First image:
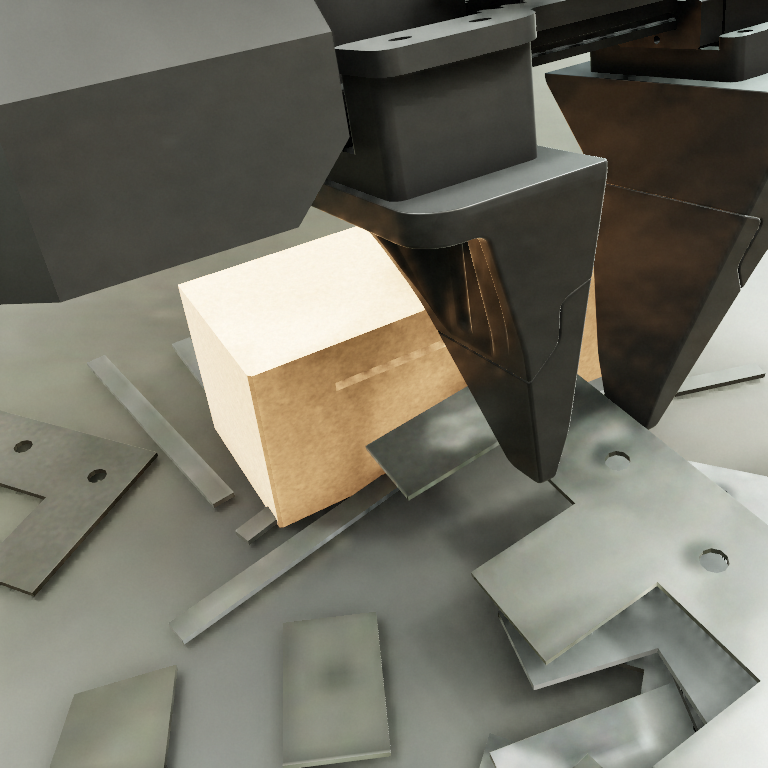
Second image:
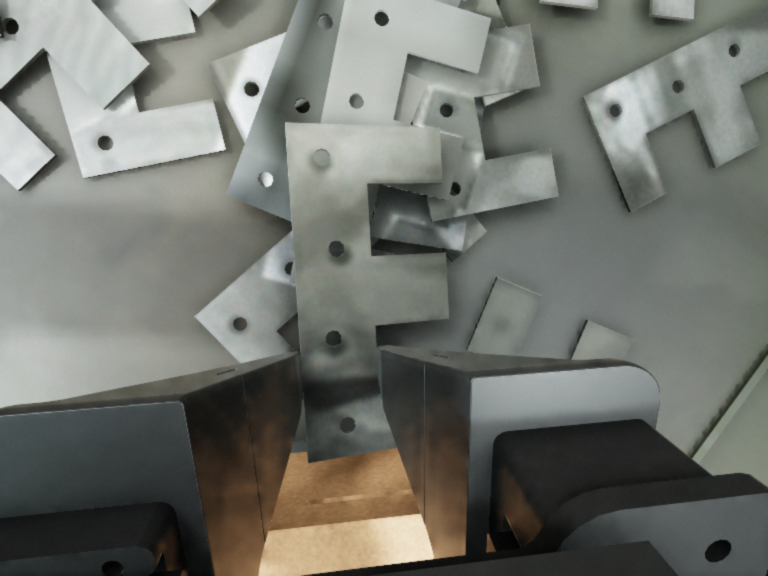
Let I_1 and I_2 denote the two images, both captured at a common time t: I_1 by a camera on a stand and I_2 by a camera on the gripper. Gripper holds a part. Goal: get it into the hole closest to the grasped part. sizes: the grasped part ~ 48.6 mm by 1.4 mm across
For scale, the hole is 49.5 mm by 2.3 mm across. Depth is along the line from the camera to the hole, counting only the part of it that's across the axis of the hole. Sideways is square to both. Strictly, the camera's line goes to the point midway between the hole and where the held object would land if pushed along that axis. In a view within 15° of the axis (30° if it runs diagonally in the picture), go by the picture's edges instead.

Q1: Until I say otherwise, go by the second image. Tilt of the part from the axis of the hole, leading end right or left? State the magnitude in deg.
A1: right, 1°
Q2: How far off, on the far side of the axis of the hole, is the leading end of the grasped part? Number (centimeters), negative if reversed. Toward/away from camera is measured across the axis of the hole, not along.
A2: 0.59
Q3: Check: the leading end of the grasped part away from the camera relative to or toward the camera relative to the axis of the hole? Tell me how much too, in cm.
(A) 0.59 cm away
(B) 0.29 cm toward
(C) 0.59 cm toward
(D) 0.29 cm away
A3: A
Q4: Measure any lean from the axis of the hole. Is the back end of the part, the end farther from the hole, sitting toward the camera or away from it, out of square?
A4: Away from it
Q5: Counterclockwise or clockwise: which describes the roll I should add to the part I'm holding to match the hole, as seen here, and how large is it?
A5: Clockwise, 9°.
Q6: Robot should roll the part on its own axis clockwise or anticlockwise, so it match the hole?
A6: clockwise
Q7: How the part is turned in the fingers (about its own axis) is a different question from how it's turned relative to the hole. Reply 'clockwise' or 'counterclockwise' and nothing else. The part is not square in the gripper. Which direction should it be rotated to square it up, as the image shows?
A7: clockwise
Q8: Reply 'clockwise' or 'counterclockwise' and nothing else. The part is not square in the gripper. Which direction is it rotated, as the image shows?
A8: counterclockwise
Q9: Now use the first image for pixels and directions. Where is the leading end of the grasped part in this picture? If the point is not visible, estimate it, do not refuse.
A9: x=455, y=395
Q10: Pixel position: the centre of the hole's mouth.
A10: x=429, y=349
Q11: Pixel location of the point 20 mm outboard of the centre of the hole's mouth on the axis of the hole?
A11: x=479, y=393
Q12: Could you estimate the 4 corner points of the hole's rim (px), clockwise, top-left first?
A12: x=335, y=383, x=514, y=311, x=513, y=318, x=336, y=391
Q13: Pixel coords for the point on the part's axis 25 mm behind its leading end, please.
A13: x=523, y=461
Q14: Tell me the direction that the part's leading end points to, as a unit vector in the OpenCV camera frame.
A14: [-0.51, -0.54, 0.67]
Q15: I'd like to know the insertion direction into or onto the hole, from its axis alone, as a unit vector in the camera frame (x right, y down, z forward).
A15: [-0.50, -0.51, 0.70]
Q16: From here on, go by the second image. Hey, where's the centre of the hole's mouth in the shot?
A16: x=386, y=493
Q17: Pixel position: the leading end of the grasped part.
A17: x=384, y=448
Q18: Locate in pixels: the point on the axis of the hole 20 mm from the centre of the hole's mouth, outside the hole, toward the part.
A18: x=383, y=431
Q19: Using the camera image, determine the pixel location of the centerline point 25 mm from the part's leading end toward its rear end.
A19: x=380, y=372
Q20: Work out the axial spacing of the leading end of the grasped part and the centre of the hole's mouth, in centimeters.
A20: 1.16 cm
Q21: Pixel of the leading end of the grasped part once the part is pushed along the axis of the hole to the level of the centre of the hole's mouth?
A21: x=386, y=483
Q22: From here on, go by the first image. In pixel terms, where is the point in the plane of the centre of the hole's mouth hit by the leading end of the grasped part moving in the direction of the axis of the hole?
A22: x=428, y=369
